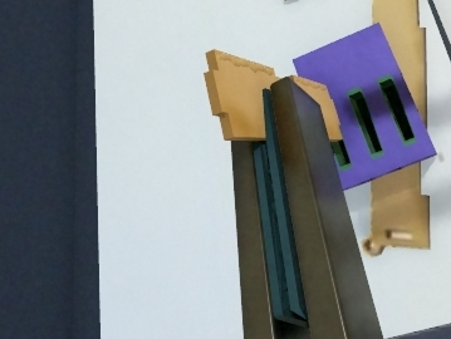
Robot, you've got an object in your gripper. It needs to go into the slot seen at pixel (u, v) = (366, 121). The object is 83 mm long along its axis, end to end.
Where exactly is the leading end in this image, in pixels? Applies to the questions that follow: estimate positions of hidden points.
(333, 113)

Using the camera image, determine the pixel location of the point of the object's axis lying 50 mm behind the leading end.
(277, 103)

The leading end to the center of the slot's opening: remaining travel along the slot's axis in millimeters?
Hard to tell from nearly end-on: probably 0 to 7 mm. A look from the side would settle it.

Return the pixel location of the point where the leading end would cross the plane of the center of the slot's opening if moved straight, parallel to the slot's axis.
(335, 114)

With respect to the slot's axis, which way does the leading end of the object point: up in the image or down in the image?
up

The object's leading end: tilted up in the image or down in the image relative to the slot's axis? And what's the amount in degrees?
up, 2°

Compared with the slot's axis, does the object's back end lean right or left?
left

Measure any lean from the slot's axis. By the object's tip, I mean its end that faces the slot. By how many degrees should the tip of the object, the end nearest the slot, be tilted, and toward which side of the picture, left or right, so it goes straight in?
7° to the left

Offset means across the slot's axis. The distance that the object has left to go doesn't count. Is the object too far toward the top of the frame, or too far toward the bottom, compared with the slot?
Too far toward the top

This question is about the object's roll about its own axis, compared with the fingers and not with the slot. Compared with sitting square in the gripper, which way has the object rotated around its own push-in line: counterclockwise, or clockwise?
It has rotated clockwise, by 4 degrees.

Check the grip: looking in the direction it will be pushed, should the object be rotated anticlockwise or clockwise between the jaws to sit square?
It should be rotated anticlockwise between the jaws.

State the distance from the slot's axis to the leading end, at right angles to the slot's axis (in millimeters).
12.3 mm
